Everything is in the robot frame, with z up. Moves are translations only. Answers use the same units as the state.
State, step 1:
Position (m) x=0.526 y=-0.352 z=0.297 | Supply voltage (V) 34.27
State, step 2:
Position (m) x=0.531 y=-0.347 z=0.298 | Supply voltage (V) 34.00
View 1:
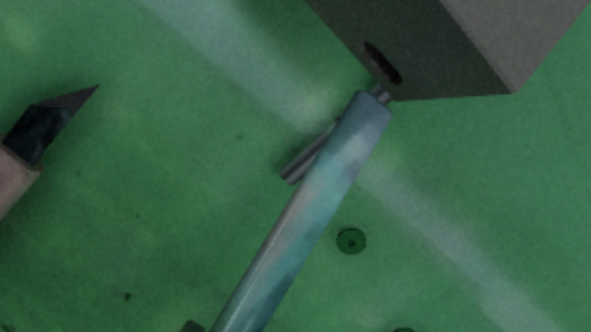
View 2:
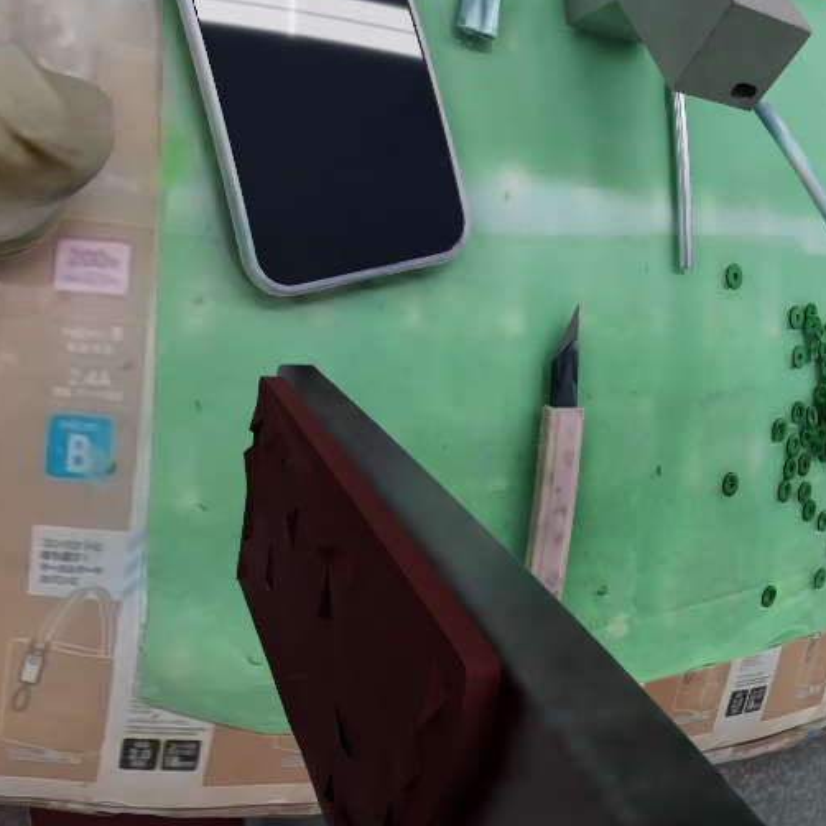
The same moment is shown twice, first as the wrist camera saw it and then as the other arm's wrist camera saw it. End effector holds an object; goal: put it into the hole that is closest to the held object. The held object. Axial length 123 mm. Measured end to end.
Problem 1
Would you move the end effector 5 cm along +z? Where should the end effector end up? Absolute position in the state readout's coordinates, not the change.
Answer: x=0.531 y=-0.347 z=0.348
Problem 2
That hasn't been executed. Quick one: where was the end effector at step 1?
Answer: x=0.526 y=-0.352 z=0.297
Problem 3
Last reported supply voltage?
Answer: 34.00 V
